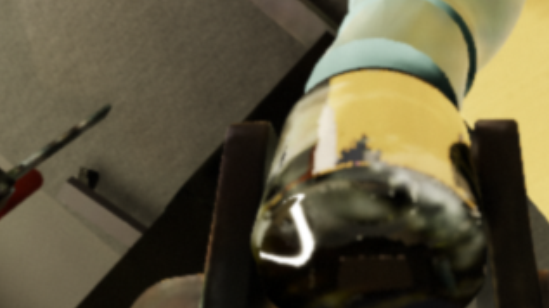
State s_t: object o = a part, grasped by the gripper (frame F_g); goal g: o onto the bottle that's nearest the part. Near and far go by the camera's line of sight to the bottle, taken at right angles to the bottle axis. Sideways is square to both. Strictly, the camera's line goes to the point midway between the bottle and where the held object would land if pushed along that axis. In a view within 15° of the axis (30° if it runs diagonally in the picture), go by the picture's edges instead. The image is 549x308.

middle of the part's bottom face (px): (375, 147)
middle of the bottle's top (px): (380, 114)
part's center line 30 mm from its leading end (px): (375, 254)
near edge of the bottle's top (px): (411, 45)
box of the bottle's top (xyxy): [304, 38, 458, 181]
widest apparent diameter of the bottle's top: 159 px
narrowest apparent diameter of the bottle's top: 138 px
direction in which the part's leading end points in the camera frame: [-0.05, -0.56, 0.83]
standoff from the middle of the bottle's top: 3.8 mm
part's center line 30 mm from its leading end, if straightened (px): (335, 240)
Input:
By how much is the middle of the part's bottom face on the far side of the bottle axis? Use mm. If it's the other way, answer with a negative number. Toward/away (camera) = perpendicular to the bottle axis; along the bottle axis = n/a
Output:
+5.2
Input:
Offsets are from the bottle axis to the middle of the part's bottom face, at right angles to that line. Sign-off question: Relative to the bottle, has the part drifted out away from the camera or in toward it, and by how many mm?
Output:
Out away from the camera, 5.2 mm
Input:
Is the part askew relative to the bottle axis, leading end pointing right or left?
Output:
left
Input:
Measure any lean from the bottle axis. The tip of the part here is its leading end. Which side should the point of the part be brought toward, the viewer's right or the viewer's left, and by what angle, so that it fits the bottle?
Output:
The viewer's right, 13°
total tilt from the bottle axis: 13°
